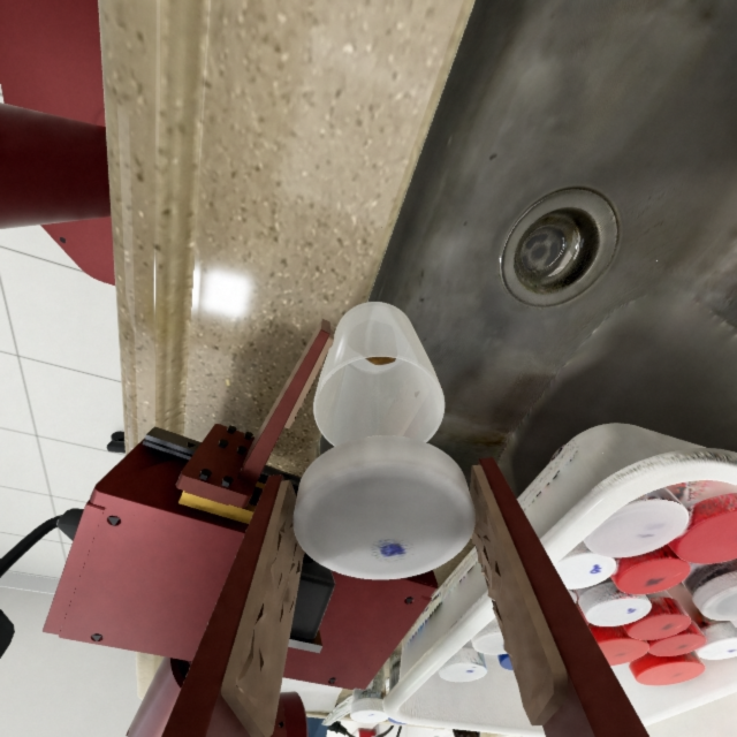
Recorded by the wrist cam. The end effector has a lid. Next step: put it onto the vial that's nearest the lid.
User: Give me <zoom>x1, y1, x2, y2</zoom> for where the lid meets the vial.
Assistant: <zoom>230, 310, 560, 640</zoom>
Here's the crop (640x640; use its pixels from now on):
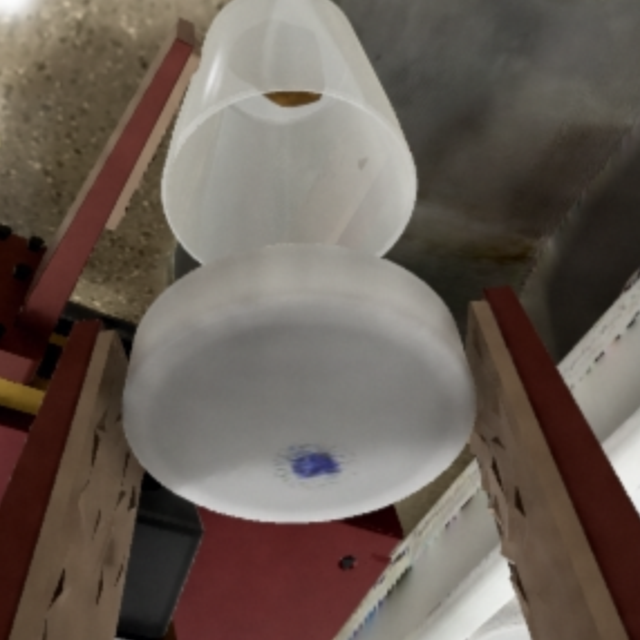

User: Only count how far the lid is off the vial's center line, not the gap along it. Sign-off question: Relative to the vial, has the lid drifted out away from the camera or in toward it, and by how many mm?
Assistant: Out away from the camera, 11.5 mm

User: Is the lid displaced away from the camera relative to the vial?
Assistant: Yes

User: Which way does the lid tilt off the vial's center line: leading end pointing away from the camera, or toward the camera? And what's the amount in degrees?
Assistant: away, 1.0 degrees
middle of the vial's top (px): [289, 199]
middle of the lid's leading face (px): [295, 366]
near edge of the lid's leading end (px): [288, 241]
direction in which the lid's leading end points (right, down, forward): [-0.01, -0.48, 0.88]
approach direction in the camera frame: [-0.01, -0.50, 0.87]
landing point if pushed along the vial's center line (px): [289, 255]
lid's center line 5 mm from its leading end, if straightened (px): [297, 399]
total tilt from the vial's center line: 1.1 degrees
